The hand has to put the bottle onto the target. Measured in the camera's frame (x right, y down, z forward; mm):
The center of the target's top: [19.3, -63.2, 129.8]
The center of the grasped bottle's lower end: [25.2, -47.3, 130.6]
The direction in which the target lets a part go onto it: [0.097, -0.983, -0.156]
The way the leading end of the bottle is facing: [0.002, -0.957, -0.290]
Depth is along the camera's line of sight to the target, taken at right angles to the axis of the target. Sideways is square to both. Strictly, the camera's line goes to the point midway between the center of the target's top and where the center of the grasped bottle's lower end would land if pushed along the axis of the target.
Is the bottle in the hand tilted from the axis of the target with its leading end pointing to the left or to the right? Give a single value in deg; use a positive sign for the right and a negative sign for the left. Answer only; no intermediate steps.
-4
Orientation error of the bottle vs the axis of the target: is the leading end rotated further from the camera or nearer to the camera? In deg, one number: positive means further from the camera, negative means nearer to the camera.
-9
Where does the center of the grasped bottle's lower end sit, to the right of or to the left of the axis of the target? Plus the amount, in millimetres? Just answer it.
7.5 mm right
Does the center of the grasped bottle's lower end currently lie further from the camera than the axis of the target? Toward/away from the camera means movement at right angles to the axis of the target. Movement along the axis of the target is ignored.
no
